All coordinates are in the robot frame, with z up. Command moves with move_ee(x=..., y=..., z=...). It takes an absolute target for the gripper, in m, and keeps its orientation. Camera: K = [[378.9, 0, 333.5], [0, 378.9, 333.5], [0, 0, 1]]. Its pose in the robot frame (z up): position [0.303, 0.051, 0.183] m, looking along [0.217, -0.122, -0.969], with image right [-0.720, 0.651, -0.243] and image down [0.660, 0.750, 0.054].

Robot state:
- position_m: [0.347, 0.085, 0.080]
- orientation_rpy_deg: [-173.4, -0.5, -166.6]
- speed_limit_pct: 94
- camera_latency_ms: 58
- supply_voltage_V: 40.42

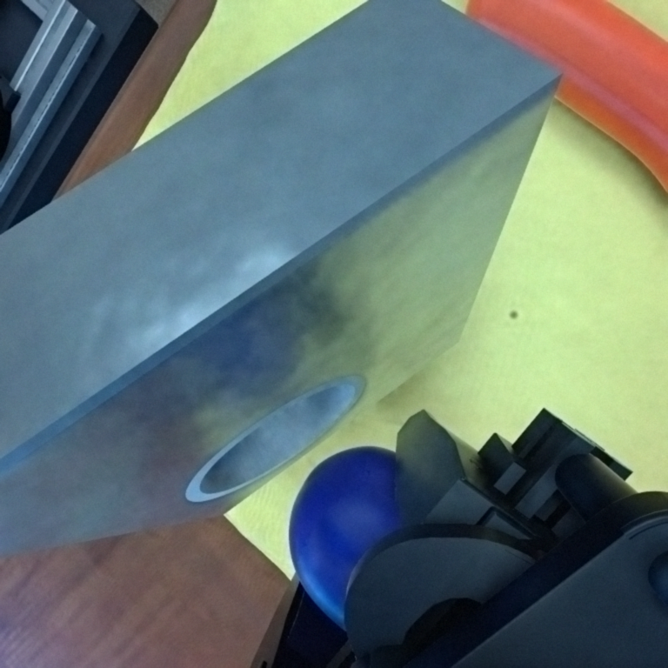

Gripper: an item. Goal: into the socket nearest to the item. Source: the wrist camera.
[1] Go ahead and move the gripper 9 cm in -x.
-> move_ee(x=0.257, y=0.085, z=0.080)
